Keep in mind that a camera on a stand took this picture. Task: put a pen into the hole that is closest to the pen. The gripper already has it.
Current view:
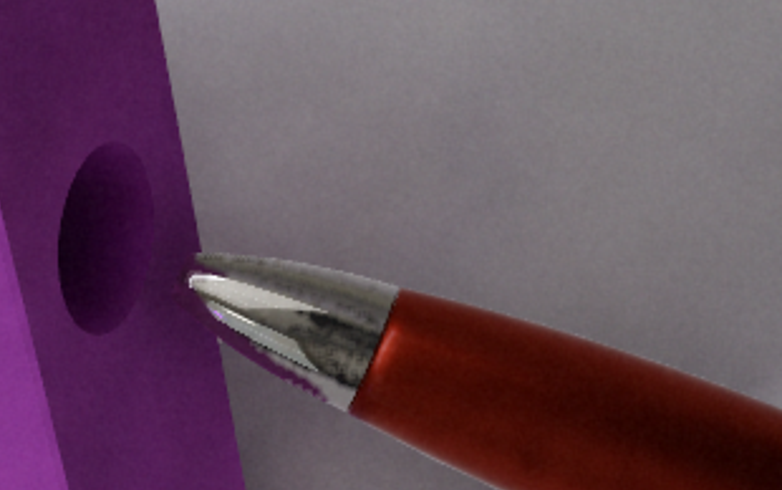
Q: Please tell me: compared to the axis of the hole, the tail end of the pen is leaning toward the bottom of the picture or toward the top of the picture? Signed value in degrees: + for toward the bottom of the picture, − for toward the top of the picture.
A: 14.7
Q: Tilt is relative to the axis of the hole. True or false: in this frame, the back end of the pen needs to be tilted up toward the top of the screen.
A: True
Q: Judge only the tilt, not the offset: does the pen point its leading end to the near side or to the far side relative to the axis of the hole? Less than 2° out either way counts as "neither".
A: near side
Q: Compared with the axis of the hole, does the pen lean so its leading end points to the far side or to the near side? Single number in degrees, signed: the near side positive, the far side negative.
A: 24.5
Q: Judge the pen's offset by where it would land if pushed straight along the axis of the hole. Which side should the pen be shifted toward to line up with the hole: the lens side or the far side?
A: the lens side
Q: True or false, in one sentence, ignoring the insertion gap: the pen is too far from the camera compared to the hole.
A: True, it is too far from the camera.
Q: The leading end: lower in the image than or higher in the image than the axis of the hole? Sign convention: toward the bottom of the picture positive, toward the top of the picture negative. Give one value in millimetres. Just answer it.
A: 2.0
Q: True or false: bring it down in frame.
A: False
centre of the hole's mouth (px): (107, 238)
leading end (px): (178, 275)
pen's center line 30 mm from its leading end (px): (568, 427)
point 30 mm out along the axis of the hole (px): (514, 284)
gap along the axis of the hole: 2.9 mm
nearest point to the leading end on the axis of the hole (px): (142, 242)
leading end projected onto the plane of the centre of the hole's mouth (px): (144, 271)
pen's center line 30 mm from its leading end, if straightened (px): (583, 324)
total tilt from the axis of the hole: 28.3°
